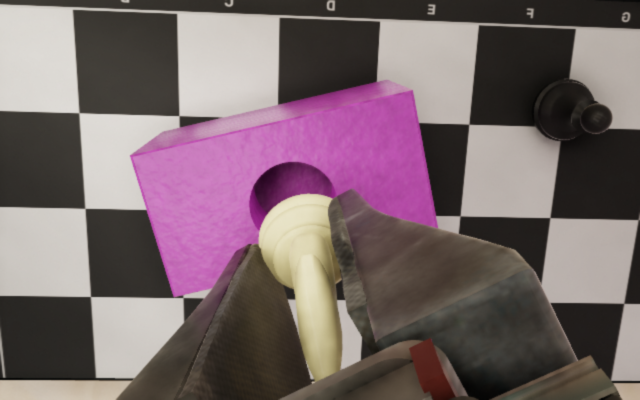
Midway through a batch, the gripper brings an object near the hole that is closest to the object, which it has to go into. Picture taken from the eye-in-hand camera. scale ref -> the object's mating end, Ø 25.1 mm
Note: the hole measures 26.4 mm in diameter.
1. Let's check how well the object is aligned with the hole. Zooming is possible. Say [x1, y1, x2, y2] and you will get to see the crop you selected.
[140, 100, 440, 400]
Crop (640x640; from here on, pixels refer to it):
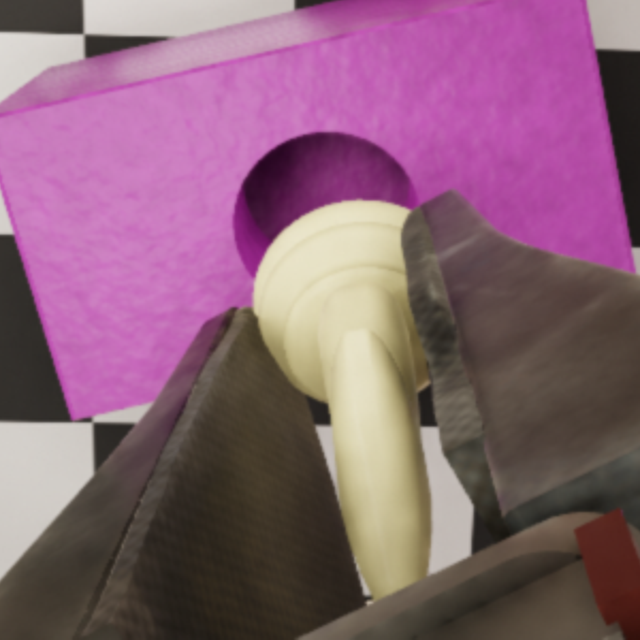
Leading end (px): (360,294)
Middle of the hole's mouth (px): (327,224)
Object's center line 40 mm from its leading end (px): (383,502)
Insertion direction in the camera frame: [-0.05, -0.25, 0.97]
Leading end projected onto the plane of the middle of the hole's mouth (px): (353,228)
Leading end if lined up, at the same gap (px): (329,290)
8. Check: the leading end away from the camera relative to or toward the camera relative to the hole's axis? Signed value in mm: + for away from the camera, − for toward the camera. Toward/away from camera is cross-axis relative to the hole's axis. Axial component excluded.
0.8
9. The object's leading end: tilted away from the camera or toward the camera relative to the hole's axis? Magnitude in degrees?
Toward, 10 degrees
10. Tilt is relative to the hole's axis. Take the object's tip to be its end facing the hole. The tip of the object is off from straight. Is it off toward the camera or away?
toward
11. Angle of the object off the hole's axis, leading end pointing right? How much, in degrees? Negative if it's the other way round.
-1
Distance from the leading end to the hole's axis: 3.7 mm
